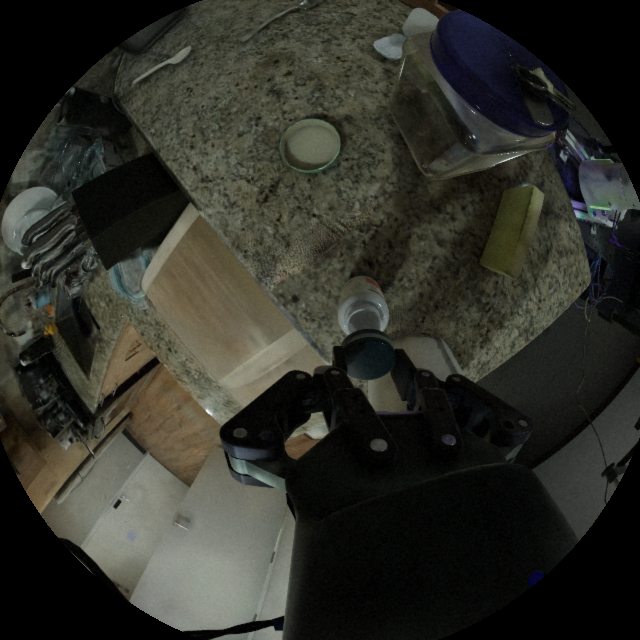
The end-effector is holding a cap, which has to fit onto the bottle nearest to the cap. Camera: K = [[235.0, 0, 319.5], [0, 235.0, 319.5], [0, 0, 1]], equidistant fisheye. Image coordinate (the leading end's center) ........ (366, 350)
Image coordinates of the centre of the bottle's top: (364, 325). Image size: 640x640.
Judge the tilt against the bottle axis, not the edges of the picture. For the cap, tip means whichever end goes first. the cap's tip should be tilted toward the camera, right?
no

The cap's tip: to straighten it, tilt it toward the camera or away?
Away, by 14°.

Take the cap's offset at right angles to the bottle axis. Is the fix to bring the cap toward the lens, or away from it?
Toward the lens, 3 mm.

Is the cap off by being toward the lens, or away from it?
Away from the lens, 3 mm.

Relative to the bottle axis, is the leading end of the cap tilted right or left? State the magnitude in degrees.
1° left

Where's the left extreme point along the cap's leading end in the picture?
(339, 352)

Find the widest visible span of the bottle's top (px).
36

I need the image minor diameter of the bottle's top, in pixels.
33

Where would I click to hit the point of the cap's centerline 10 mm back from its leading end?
(367, 359)

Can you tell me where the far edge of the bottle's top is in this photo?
(365, 342)

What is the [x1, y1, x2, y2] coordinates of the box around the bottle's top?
[346, 308, 382, 342]

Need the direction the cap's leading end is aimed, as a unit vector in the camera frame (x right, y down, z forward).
[0.08, -0.57, 0.82]

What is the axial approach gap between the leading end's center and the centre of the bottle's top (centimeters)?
3.8

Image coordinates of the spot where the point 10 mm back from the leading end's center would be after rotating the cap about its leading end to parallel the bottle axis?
(367, 357)

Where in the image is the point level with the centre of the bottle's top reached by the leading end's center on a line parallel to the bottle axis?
(365, 329)

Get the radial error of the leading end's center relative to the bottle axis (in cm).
0.3
